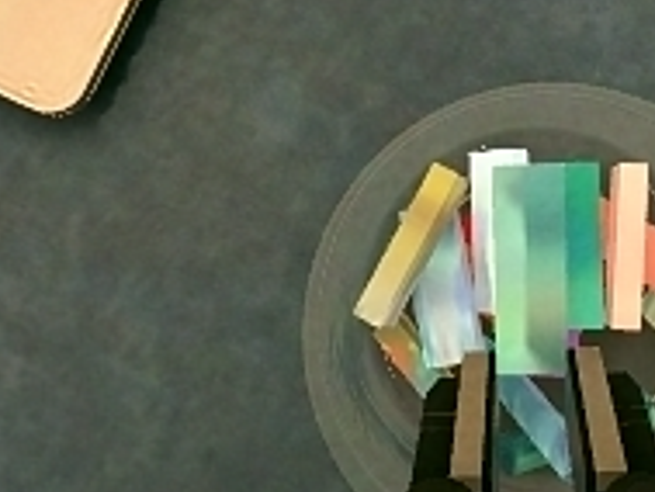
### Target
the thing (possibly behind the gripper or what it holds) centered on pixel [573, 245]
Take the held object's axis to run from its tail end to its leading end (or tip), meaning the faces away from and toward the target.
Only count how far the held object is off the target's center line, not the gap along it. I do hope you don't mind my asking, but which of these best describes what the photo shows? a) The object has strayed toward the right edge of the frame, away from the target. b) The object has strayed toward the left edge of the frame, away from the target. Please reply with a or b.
b
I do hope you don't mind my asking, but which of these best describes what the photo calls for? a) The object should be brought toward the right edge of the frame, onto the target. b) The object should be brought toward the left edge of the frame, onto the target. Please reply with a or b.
a
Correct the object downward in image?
No
